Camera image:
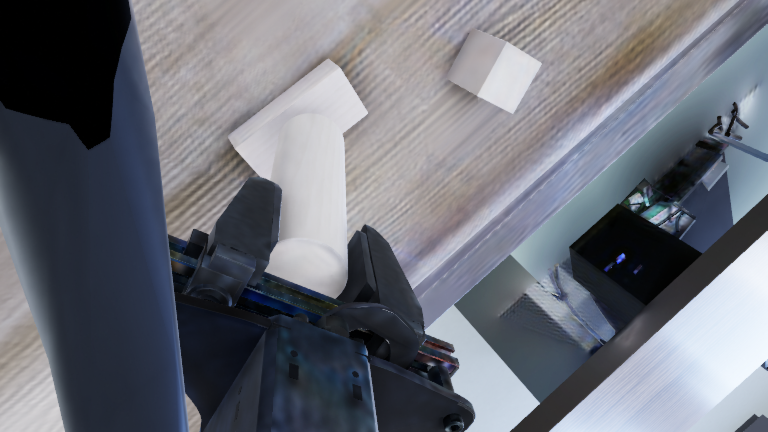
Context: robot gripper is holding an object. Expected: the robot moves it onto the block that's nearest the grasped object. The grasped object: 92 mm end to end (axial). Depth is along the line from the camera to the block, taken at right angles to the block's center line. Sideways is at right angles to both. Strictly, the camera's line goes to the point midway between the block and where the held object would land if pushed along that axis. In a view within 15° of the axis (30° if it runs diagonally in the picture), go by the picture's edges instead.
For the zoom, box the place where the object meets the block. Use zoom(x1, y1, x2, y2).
zoom(120, 0, 530, 410)
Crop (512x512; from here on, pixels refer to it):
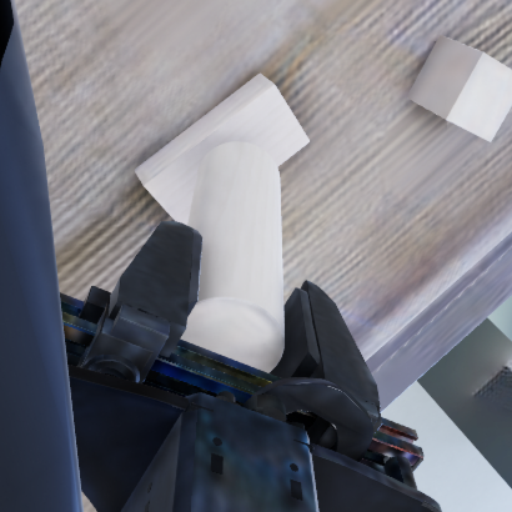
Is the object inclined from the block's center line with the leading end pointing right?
Yes
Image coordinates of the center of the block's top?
(230, 162)
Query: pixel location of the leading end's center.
(238, 179)
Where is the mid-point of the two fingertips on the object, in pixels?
(230, 289)
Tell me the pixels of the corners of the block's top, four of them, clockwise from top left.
(142, 185), (275, 83), (311, 141), (189, 237)
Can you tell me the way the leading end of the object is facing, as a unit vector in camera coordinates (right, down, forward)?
[-0.07, -0.56, 0.82]
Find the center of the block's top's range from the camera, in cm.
26.8 cm
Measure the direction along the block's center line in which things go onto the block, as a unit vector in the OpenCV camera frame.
[-0.45, -0.50, 0.74]
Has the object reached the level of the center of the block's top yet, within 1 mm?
No
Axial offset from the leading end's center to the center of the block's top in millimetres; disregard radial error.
14.5 mm
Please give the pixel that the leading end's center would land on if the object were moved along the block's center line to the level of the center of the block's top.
(225, 164)
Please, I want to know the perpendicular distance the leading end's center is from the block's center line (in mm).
2.2
